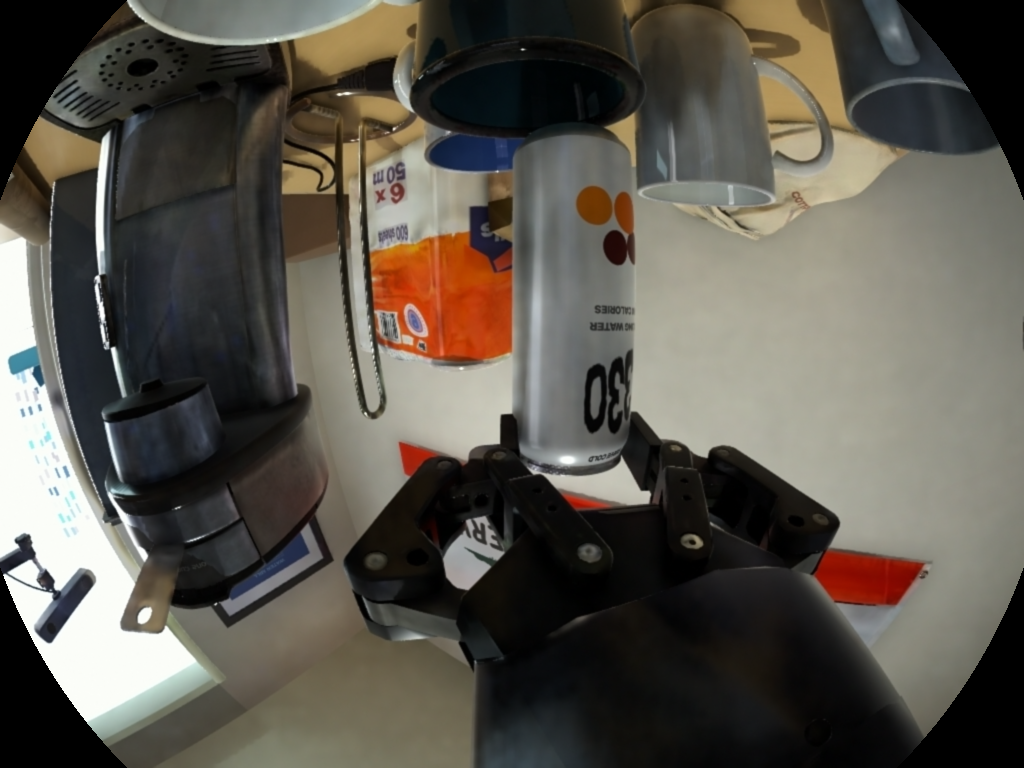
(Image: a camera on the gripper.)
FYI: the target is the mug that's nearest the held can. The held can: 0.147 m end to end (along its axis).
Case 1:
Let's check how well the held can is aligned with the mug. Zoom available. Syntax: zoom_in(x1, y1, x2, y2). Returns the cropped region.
zoom_in(280, 0, 860, 580)
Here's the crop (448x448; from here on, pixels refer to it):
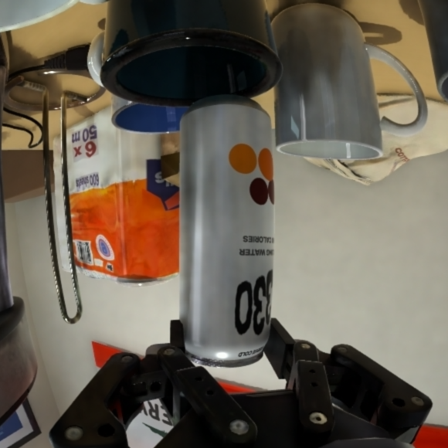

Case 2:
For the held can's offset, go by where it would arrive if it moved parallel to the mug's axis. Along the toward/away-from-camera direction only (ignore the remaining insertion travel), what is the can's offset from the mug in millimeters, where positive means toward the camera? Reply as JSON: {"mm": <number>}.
{"mm": -11.5}

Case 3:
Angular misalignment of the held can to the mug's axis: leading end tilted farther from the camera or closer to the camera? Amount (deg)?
Farther, 9.4°

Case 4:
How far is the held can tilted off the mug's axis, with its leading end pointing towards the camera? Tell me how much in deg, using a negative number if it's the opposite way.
-9.4

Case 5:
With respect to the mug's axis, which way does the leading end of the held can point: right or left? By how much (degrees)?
Right, 0.7°

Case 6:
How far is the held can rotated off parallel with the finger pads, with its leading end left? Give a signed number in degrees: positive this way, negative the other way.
0.7

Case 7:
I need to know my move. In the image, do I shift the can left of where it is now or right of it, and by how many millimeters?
Left of it, 19.0 mm

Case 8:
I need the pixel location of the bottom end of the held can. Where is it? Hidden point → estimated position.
(225, 111)

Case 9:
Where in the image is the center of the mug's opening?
(190, 80)

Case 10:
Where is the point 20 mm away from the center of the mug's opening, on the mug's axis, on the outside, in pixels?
(192, 110)

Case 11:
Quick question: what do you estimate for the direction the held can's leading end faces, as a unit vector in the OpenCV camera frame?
[-0.01, -0.99, -0.16]

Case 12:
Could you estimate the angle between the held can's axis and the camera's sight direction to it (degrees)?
62.9°

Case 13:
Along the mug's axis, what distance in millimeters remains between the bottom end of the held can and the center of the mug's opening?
17.7 mm

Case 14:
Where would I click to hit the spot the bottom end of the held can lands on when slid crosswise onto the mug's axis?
(192, 107)

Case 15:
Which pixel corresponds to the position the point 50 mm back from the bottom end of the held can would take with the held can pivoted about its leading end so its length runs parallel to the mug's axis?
(228, 190)

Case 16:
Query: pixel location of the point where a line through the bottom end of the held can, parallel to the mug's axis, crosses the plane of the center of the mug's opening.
(223, 86)
